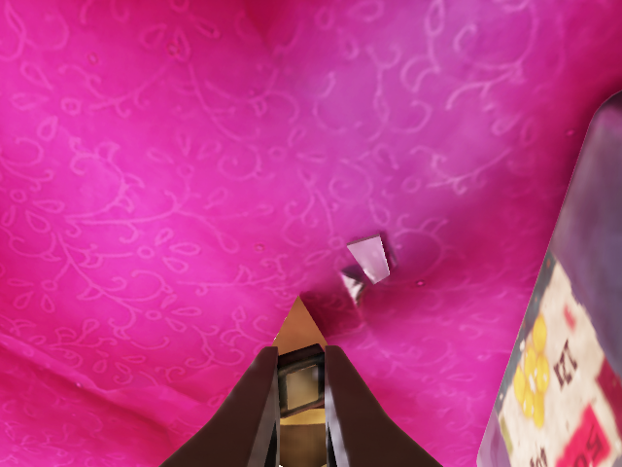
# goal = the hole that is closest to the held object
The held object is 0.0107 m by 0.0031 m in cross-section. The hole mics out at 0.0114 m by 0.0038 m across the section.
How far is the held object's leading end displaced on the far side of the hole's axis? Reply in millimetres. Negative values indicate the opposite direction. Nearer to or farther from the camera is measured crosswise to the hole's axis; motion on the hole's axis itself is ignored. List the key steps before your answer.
Leading end at (300, 407), hole at (301, 416)
Gap along the axis ≈ 2.2 mm
Pushed straight in, it lands at (300, 414)
Its miss has a component of 2.7 px farther from the camera
Scale that way ≈ 3.85 px/mm
Offset = 2.7 / 3.85 = 0.7 mm
So: 0.7
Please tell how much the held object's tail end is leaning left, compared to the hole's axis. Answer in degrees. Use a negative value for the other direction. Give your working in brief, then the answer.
Leading end at (300, 407)
10 mm back along its center line: (299, 375)
If it were straight, that would be at (299, 375)
The difference has a component of 0.3 px left
At about 4.88 px/mm, that's 0.3 / 4.88 = 0.1 mm
Its tail end leans asin(0.1 / 10) = 1° that way, so its leading end points right
So: 1
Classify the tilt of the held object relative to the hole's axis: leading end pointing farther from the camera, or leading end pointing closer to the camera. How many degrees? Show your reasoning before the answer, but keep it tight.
Leading end at (300, 407)
10 mm back along its center line: (299, 375)
If it were straight, that would be at (299, 375)
The difference has a component of 0.8 px farther from the camera
At about 3.79 px/mm, that's 0.8 / 3.79 = 0.2 mm
Its tail end leans asin(0.2 / 10) = 1° that way, so its leading end points closer to the camera
So: 1 deg closer
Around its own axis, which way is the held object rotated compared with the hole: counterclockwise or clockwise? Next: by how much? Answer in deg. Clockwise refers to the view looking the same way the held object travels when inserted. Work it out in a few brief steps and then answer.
Across its leading end, its midline runs from (277, 415) to (323, 399)
Matched to the hole, that would run from (275, 408) to (325, 406)
So it's rolled about 21° counterclockwise
So: 21 deg counterclockwise
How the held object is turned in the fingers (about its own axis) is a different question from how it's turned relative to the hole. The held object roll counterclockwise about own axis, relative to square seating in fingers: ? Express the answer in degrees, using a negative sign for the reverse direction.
23
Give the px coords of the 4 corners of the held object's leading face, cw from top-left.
(274, 410), (320, 394), (326, 404), (279, 421)
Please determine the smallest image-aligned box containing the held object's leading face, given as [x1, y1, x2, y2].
[274, 394, 326, 421]
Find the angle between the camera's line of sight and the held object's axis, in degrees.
40
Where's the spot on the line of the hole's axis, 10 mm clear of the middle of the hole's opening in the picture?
(301, 385)
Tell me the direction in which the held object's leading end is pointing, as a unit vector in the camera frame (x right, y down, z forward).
[0.01, 0.84, 0.55]
